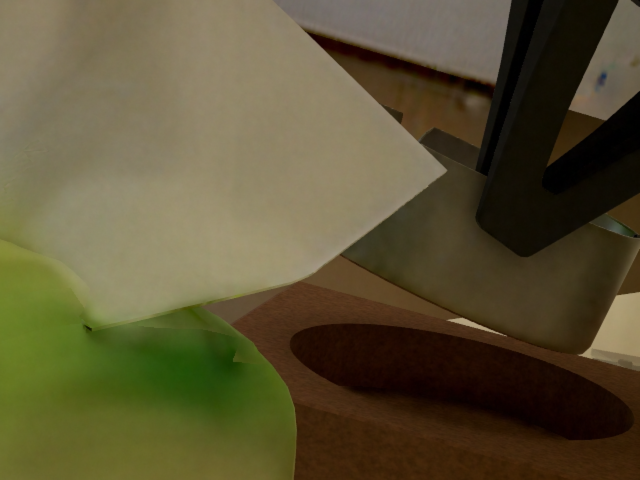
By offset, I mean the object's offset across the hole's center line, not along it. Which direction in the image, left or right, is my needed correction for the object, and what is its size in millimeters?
Right, 13 mm
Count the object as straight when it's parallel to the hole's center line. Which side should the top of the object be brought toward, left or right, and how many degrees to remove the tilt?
Left, 13°
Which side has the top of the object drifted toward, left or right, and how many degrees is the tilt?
Right, 13°
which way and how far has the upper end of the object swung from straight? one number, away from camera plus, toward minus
+5°
